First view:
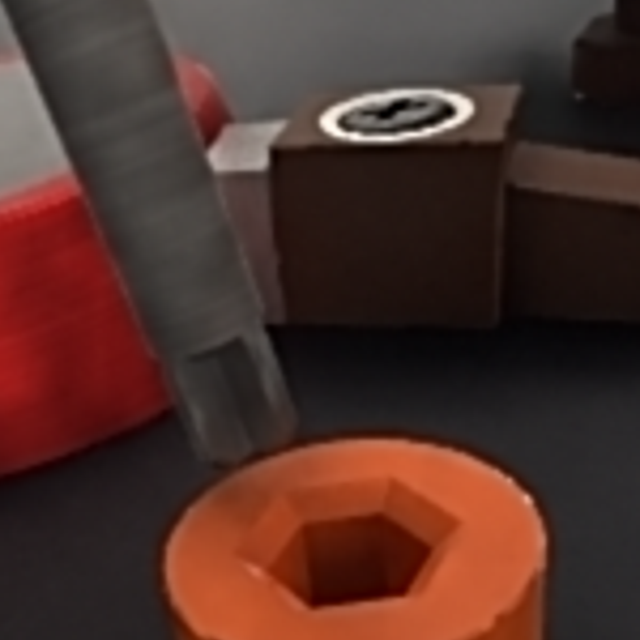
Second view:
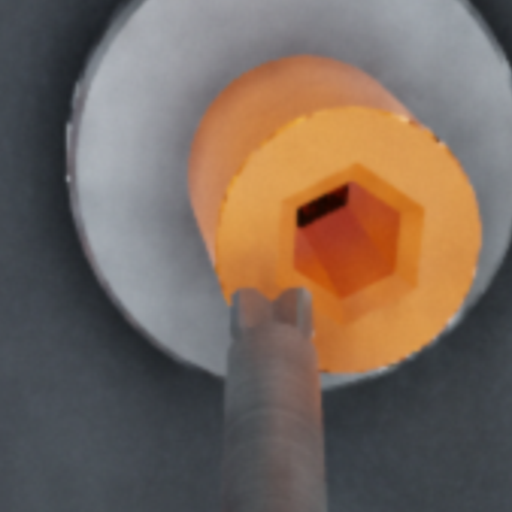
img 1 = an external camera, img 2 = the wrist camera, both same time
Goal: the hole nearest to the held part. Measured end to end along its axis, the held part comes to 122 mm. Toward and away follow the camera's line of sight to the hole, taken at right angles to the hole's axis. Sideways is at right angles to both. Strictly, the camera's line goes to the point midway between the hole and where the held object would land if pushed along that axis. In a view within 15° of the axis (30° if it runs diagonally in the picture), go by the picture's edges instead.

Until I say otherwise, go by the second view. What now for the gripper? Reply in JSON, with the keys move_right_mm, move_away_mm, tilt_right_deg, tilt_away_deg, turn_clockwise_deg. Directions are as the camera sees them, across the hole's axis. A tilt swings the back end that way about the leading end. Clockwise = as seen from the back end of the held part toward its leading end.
{"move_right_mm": 10.3, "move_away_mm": -0.9, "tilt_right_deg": 12, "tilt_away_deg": -7, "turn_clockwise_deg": 0}

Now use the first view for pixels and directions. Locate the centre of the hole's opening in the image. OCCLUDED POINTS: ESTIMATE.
(346, 538)

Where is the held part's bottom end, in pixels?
(251, 445)

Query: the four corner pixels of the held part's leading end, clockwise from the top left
(203, 443), (289, 410), (304, 446), (211, 482)

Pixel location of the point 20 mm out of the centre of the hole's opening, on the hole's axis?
(320, 287)

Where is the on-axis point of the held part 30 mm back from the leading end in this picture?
(97, 54)

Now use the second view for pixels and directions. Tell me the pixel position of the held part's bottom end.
(272, 313)

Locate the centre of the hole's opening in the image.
(350, 246)

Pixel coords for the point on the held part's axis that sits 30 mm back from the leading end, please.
(273, 479)

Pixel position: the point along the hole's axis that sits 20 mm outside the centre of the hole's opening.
(387, 303)

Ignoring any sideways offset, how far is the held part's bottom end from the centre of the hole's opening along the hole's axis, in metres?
0.0042 m

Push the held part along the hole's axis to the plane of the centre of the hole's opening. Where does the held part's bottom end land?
(266, 301)

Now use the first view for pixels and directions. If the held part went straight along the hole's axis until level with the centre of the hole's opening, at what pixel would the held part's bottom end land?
(258, 488)

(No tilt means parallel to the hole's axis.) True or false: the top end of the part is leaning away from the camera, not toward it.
True

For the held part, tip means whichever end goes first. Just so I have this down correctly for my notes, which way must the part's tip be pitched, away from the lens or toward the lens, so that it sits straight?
Away

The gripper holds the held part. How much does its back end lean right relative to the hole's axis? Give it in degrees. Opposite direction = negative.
-12

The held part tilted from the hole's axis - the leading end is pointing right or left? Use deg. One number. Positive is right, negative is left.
12
